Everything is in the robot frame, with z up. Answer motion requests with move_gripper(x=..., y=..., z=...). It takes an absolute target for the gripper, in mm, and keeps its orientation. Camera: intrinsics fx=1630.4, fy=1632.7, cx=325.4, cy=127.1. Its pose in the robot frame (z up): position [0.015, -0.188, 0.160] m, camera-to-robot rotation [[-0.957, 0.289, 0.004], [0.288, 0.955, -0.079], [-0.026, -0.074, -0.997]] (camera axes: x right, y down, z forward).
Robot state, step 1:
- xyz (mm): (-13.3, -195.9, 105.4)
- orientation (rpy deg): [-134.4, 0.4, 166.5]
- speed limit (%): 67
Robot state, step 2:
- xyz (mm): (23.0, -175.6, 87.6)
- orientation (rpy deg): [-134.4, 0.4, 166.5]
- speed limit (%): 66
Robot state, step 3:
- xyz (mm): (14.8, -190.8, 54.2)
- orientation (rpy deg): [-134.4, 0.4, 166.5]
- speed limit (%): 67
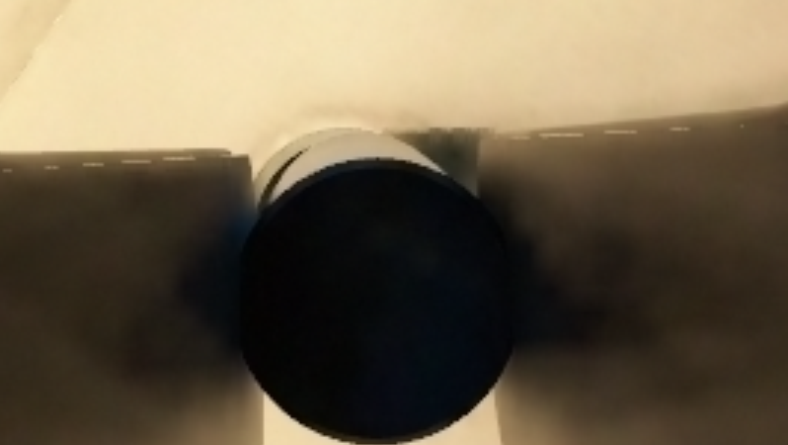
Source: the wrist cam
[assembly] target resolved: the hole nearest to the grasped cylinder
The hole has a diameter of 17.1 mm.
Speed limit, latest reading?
67%

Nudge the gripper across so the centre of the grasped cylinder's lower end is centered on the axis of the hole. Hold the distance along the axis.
move_gripper(x=16.3, y=-191.0, z=54.2)

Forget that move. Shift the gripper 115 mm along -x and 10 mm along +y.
move_gripper(x=-100.2, y=-180.8, z=54.2)
